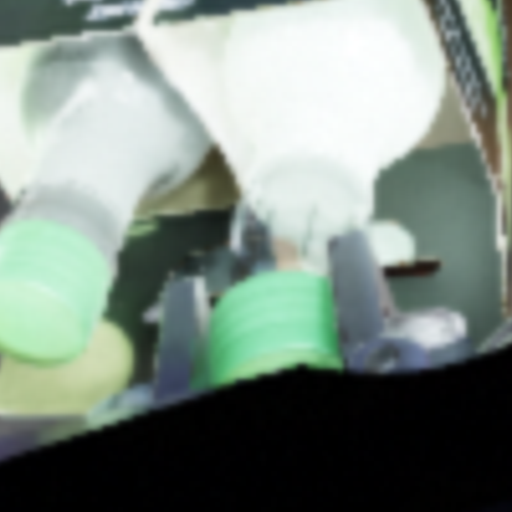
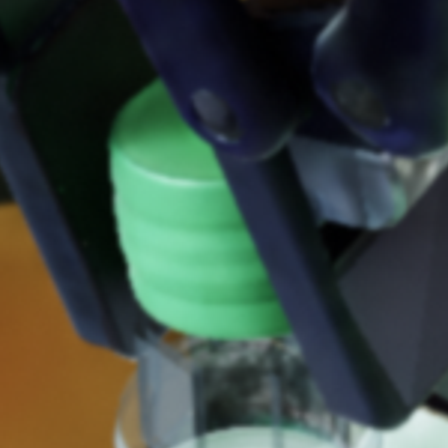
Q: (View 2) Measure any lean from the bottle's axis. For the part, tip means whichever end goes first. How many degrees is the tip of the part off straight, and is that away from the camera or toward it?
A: 11°, toward the camera
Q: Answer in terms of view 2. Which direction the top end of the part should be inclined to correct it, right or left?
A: It should be inclined to the right.
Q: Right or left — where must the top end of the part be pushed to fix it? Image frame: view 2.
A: It must be pushed to the right.
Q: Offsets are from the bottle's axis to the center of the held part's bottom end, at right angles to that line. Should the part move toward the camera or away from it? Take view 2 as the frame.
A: toward
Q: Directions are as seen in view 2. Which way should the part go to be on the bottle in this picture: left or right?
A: left
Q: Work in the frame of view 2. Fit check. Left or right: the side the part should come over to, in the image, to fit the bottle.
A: Left
